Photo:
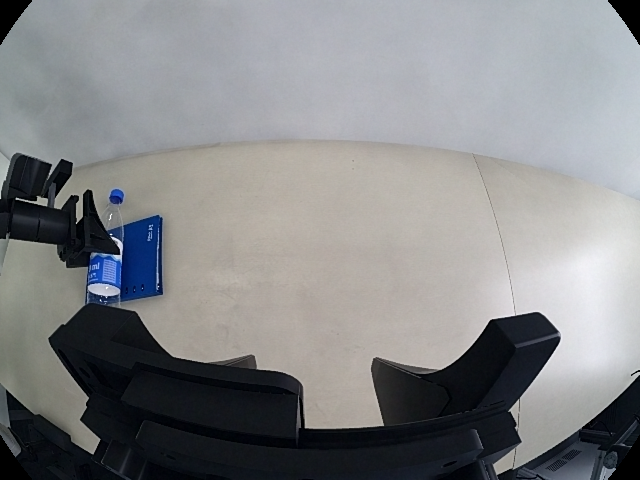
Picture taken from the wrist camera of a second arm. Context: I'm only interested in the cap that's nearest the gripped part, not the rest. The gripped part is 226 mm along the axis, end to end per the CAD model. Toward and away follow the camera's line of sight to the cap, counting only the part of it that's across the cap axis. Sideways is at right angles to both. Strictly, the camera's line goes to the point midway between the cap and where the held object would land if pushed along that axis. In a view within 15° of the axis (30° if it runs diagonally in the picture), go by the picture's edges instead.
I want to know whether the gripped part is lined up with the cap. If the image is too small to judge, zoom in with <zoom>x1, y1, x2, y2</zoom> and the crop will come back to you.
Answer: <zoom>60, 160, 160, 260</zoom>
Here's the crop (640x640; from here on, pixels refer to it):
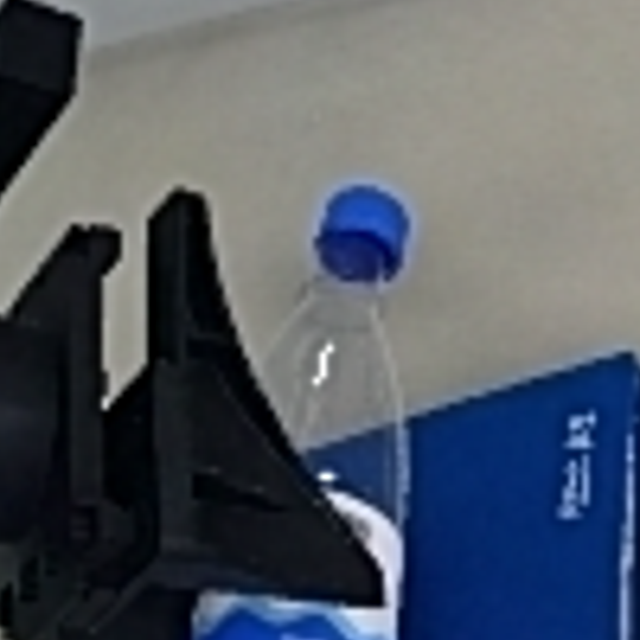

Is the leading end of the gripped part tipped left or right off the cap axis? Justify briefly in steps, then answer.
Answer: Leading end at (350, 259)
50 mm back along its center line: (326, 392)
If it were straight, that would be at (319, 395)
The difference has a component of 6.0 px right
At about 3.0 px/mm, that's 6.0 / 3.0 = 2.0 mm
Its tail end leans asin(2.0 / 50) = 2° that way, so its leading end points left
So: Left
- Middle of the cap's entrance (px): (357, 255)
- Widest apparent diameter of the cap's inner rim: 74 px
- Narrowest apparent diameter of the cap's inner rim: 46 px
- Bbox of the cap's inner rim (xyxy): [321, 231, 393, 279]
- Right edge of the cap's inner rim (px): (393, 265)
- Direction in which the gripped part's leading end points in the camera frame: [-0.26, -0.87, 0.42]
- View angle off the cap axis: 56 degrees
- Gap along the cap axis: 3.2 mm
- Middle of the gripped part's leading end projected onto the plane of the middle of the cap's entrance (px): (352, 251)
